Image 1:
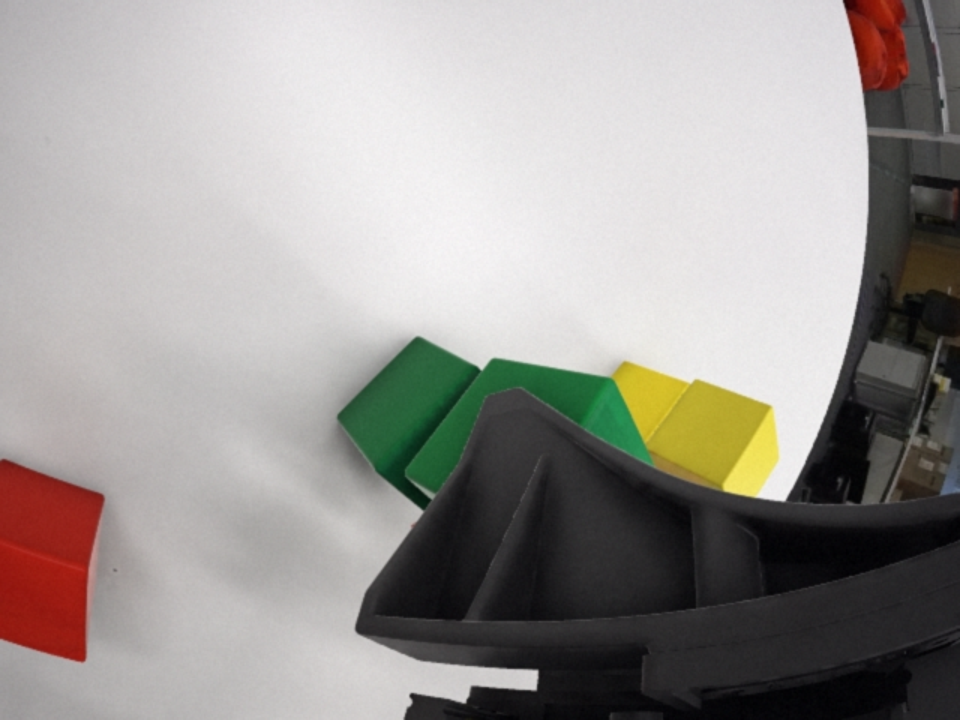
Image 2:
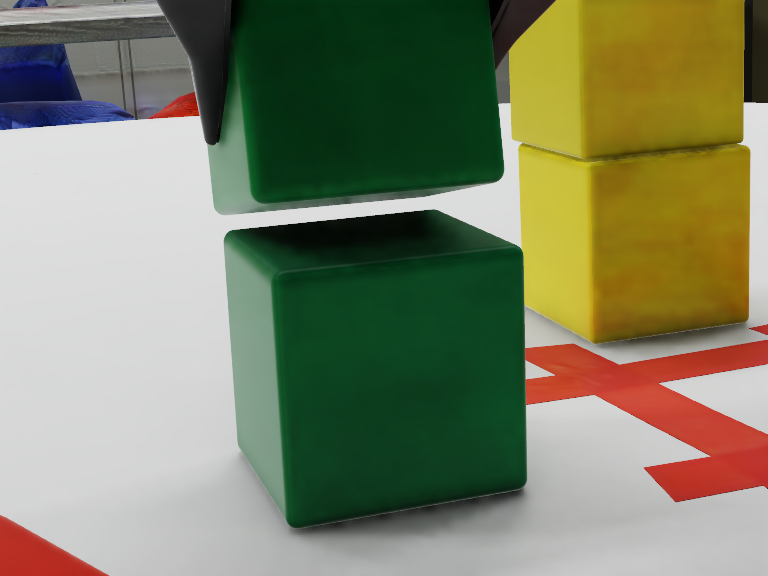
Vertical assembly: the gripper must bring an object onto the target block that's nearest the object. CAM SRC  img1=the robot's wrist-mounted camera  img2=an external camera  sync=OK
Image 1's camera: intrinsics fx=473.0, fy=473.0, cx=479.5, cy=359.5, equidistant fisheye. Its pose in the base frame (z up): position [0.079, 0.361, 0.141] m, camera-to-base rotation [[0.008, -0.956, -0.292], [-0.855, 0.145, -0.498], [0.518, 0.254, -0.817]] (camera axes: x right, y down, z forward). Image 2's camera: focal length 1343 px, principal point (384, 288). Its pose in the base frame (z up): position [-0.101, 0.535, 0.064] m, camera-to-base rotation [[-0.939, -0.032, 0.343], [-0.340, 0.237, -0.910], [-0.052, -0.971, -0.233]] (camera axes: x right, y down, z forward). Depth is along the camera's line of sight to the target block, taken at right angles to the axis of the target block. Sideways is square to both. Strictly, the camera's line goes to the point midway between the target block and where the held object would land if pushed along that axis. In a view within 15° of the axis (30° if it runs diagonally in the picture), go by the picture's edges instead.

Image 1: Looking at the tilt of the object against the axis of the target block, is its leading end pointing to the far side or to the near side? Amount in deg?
Near side, 2°
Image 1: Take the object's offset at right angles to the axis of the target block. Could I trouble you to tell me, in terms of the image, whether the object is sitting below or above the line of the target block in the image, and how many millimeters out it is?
Above, 5.5 mm
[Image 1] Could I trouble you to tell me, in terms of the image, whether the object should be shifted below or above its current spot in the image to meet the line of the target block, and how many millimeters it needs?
Below, 5.5 mm
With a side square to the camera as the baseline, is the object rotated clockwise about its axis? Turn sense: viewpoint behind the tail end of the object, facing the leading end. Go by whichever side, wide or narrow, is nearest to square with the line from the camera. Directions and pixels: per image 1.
Yes
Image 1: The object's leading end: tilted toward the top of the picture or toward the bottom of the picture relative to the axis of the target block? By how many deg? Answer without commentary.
Down, 12°
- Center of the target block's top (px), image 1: (466, 459)
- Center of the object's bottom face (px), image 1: (485, 454)
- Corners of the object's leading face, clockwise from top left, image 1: (491, 354), (551, 439), (481, 542), (400, 471)
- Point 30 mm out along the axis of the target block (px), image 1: (514, 498)
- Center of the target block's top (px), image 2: (364, 235)
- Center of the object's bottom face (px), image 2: (352, 200)
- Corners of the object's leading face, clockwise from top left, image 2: (214, 216), (255, 204), (508, 181), (430, 196)
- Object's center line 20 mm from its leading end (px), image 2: (342, 102)
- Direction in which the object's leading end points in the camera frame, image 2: [0.10, 0.99, 0.03]
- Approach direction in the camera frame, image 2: [0.05, 0.97, 0.23]
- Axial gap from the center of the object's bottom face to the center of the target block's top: 6.5 mm
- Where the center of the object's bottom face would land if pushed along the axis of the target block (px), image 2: (354, 231)
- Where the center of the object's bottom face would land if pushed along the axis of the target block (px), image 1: (476, 447)
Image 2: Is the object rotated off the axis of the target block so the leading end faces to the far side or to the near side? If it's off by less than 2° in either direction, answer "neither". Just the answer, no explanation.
Near side
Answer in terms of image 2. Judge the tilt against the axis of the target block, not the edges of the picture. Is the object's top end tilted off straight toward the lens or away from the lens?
Away from the lens, 12 degrees.
